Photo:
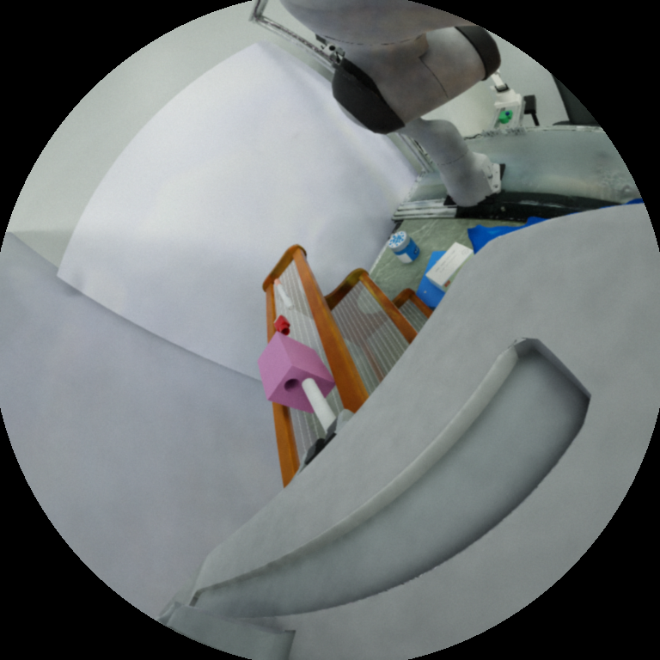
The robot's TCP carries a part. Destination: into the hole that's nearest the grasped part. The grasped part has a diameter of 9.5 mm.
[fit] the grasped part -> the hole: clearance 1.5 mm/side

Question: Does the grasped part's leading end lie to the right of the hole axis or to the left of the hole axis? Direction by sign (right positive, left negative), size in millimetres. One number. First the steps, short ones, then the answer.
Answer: Leading end at (308, 383), hole at (292, 385)
Gap along the axis ≈ 6.8 mm
Pushed straight in, it lands at (305, 378)
Its miss has a component of 14.8 px right
Scale that way ≈ 1.36 px/mm
Offset = 14.8 / 1.36 = 10.9 mm
=> 10.9

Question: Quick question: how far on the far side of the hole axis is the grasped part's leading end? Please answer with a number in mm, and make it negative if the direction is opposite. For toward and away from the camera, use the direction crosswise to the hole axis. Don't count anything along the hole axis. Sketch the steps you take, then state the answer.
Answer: Leading end at (308, 383), hole at (292, 385)
Gap along the axis ≈ 6.8 mm
Pushed straight in, it lands at (305, 378)
Its miss has a component of 1.3 px to the near side
Scale that way ≈ 1.02 px/mm
Offset = 1.3 / 1.02 = 1.3 mm
=> -1.3

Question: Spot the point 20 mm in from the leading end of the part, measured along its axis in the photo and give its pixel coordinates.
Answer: (318, 401)

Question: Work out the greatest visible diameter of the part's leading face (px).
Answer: 13

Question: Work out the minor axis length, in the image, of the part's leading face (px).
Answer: 10

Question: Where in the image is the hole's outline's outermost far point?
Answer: (295, 391)

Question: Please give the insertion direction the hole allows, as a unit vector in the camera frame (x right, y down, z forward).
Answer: [-0.38, -0.42, 0.82]

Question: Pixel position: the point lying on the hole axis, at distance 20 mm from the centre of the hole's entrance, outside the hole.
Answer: (300, 403)

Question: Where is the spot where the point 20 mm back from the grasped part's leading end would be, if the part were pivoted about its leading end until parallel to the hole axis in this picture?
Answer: (317, 402)
